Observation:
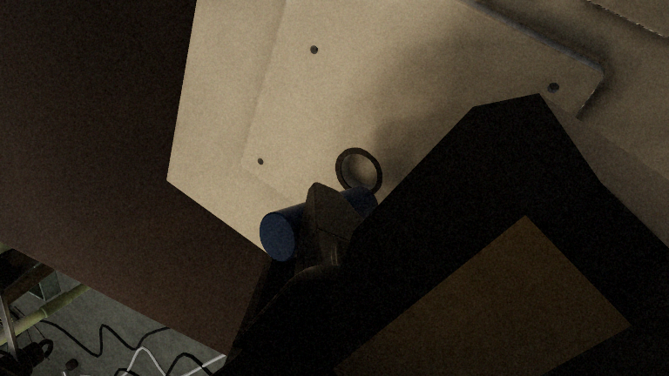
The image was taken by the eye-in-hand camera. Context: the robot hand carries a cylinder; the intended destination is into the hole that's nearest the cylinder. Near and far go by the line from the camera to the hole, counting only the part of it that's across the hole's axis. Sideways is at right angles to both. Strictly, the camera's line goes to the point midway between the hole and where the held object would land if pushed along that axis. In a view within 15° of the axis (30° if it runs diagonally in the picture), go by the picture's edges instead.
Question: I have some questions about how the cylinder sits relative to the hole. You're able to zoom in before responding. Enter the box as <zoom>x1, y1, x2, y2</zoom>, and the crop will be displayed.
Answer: <zoom>240, 130, 450, 340</zoom>
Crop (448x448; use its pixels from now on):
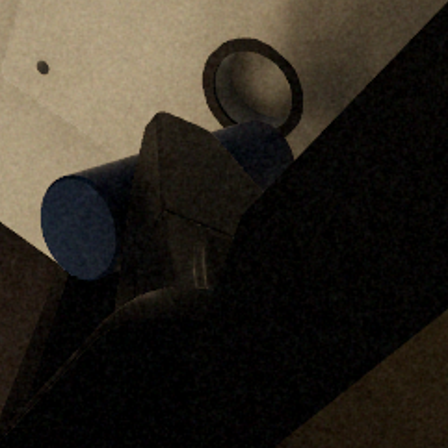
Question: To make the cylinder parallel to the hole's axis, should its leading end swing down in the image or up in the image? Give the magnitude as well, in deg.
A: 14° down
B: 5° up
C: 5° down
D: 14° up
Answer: D
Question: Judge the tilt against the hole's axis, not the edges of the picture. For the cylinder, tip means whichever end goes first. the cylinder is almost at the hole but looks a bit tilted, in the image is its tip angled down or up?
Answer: its tip is angled down.
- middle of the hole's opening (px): (251, 92)
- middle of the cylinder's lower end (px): (258, 162)
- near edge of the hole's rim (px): (278, 67)
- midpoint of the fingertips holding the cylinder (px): (148, 171)
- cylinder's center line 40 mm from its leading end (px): (117, 214)
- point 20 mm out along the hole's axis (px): (202, 134)
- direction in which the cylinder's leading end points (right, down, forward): [0.59, -0.17, 0.79]
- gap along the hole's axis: 12.7 mm
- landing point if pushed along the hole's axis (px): (287, 134)
